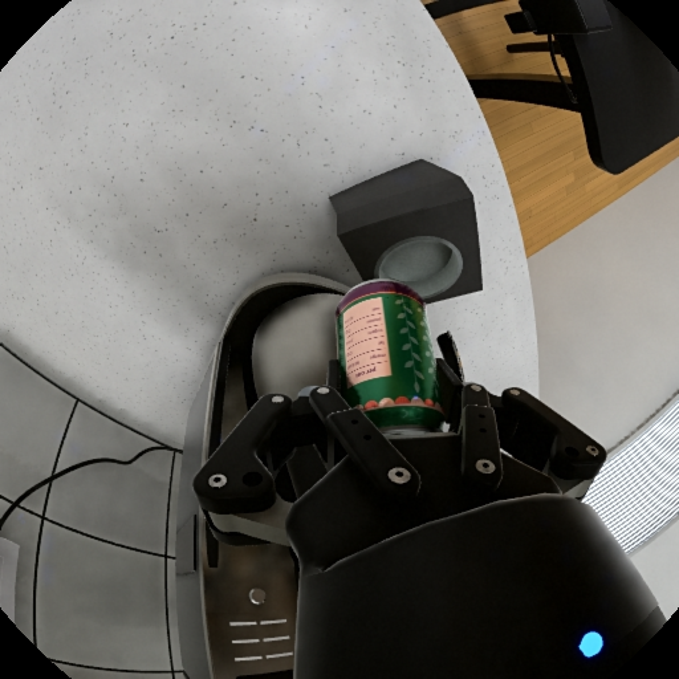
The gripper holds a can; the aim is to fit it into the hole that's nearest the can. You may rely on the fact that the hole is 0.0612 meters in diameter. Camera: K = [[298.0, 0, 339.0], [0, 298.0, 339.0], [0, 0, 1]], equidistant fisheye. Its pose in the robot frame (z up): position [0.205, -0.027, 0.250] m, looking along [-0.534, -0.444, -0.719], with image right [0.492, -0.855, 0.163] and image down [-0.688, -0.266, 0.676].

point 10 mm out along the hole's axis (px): (421, 281)
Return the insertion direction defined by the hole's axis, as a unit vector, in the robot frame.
[0.29, 0.00, -0.96]
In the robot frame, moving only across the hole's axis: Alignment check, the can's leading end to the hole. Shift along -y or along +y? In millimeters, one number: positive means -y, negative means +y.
30.1
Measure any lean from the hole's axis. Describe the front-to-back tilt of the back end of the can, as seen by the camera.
Leaning toward the camera
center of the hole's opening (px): (419, 271)
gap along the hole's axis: 36.6 mm
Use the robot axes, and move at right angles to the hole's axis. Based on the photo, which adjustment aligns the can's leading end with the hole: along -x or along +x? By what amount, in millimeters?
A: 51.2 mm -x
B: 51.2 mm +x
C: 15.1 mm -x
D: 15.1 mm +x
D
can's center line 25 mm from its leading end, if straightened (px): (383, 340)
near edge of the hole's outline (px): (415, 240)
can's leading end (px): (379, 307)
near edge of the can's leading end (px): (371, 278)
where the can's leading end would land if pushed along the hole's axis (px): (374, 268)
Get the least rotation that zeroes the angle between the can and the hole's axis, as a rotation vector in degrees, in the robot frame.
[3, -4, 1]
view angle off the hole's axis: 47°
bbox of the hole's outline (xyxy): [379, 240, 458, 297]
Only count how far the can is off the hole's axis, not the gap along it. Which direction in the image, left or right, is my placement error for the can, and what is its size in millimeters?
Left, 32.0 mm
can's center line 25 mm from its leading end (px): (383, 338)
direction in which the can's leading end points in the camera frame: [0.00, -0.80, 0.61]
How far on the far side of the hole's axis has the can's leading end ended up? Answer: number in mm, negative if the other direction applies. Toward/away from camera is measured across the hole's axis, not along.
-11.5
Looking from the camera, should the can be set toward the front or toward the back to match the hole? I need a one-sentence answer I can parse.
It should be set toward the back.
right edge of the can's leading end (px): (418, 300)
